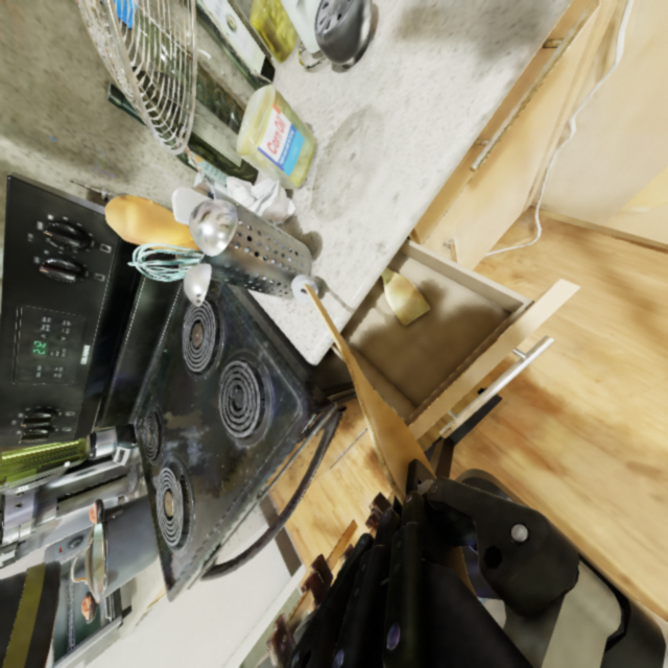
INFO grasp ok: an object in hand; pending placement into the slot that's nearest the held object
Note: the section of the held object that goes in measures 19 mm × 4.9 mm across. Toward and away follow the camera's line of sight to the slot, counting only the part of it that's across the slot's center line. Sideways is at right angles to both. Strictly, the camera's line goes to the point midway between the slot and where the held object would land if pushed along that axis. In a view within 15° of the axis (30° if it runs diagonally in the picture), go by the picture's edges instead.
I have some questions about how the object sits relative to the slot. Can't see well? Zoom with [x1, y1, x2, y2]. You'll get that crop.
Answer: [260, 230, 370, 340]
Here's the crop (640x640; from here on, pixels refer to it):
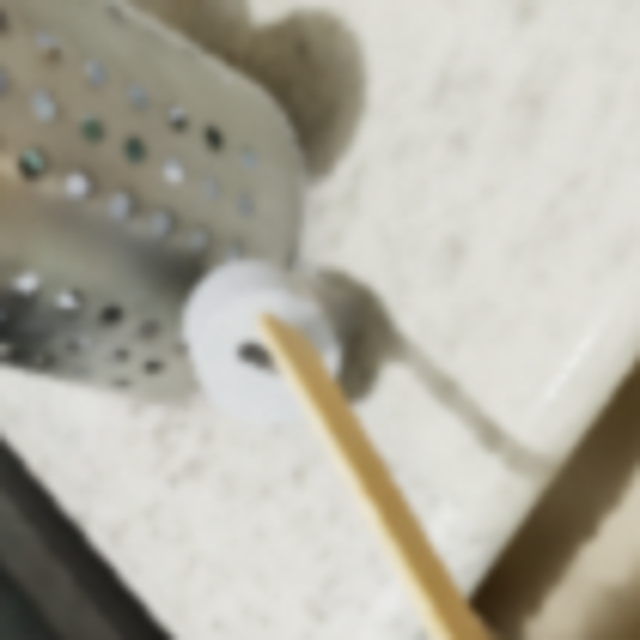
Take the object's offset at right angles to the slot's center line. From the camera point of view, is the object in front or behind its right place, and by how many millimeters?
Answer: In front, 12.1 mm
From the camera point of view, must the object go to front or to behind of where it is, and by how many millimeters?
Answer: To behind, 12.1 mm
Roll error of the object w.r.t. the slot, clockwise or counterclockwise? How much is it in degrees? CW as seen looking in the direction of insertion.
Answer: Clockwise, 8°
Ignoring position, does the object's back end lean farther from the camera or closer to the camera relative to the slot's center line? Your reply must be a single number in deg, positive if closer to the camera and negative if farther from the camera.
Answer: -10
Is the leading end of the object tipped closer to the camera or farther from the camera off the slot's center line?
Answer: Closer
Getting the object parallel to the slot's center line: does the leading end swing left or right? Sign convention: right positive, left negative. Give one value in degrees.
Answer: 0
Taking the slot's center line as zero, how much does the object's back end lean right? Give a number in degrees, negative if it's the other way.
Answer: 0
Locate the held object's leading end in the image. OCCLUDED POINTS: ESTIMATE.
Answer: (278, 324)
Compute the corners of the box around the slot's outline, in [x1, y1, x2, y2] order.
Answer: [236, 341, 301, 380]
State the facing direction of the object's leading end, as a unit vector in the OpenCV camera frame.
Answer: [-0.35, -0.66, 0.67]
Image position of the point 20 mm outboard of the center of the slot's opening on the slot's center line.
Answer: (283, 389)
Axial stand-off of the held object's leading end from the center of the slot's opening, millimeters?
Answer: Unclear from this far: roughly 0 to 15 mm. A closer look would settle it.
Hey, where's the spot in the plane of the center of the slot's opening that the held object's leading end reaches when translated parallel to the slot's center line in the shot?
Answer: (272, 314)
